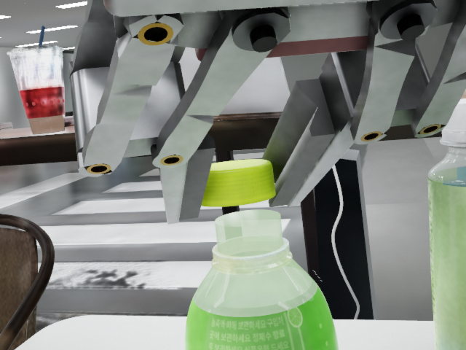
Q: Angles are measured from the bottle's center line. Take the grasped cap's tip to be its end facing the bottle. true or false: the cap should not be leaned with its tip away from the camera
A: false
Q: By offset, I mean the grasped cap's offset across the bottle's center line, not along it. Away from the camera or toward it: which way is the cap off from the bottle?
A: toward
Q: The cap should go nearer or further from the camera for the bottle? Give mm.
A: Further, 2.9 mm.
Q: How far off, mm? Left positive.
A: 3.7 mm
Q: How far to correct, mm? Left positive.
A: -3.7 mm
